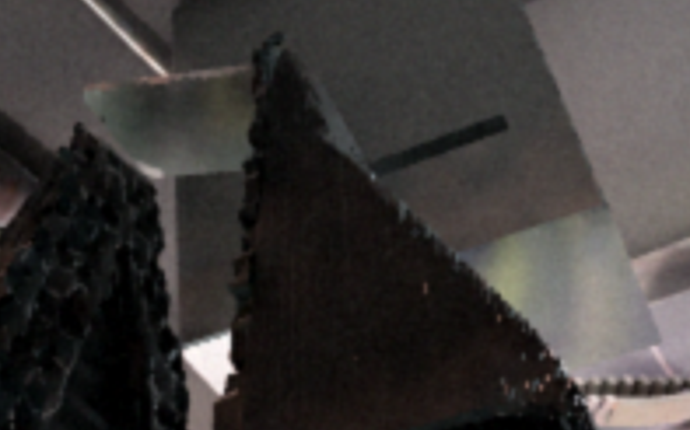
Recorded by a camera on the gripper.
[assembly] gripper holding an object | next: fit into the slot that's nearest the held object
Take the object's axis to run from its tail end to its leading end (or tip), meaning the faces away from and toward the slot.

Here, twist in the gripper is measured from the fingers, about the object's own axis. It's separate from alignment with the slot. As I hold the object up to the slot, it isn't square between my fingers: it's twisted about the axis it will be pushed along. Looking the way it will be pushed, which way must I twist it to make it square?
Counterclockwise
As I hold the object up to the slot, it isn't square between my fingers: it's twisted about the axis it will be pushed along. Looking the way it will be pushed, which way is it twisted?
Clockwise
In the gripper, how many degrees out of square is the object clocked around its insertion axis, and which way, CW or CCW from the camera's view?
21.1° CW
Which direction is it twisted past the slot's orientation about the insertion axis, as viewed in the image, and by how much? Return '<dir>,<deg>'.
clockwise,20.4
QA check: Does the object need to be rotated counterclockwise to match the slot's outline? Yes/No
Yes
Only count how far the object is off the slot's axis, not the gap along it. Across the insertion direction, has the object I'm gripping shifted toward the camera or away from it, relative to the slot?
It has shifted toward the camera.
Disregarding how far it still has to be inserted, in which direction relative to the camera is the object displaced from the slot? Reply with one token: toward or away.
toward
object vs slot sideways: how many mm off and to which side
21.9 mm, left
